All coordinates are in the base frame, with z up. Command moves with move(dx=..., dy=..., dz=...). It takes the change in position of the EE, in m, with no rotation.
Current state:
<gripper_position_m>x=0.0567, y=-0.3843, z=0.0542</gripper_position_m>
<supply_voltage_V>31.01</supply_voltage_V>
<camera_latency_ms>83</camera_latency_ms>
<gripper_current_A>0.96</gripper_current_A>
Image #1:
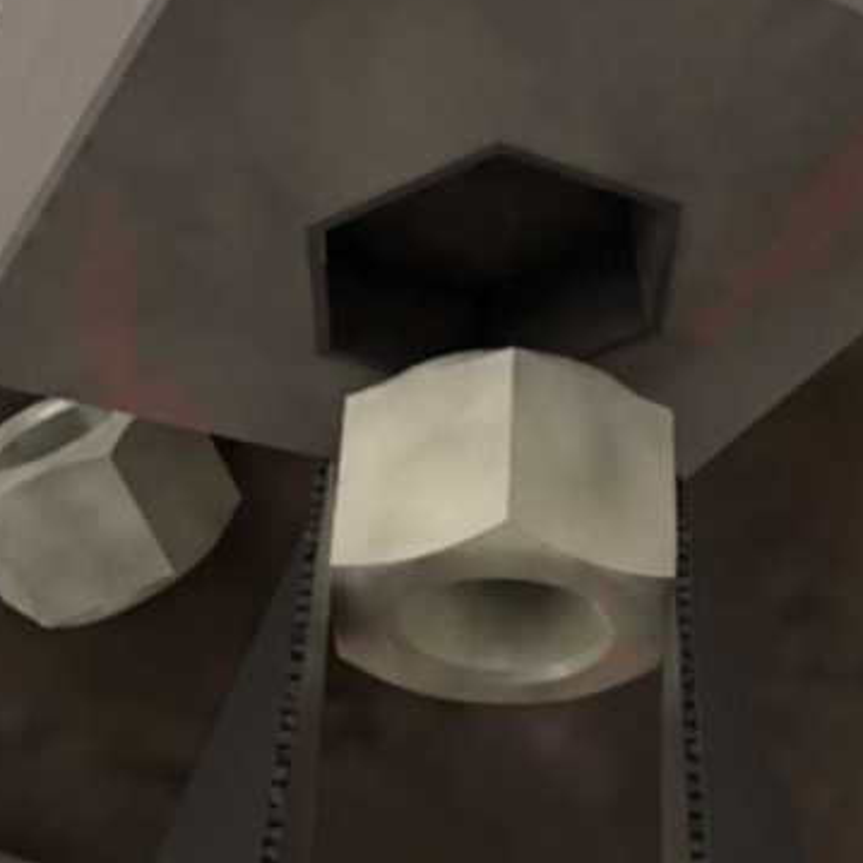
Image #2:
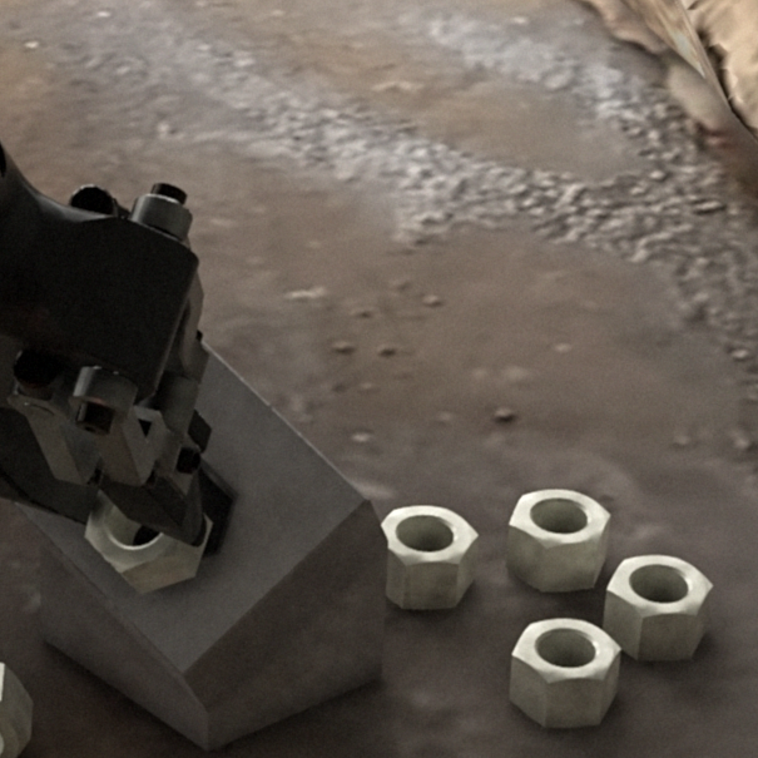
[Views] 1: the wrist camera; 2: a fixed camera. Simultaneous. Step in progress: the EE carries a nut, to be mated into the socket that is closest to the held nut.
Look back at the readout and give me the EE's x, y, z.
x=0.0567, y=-0.3843, z=0.0542
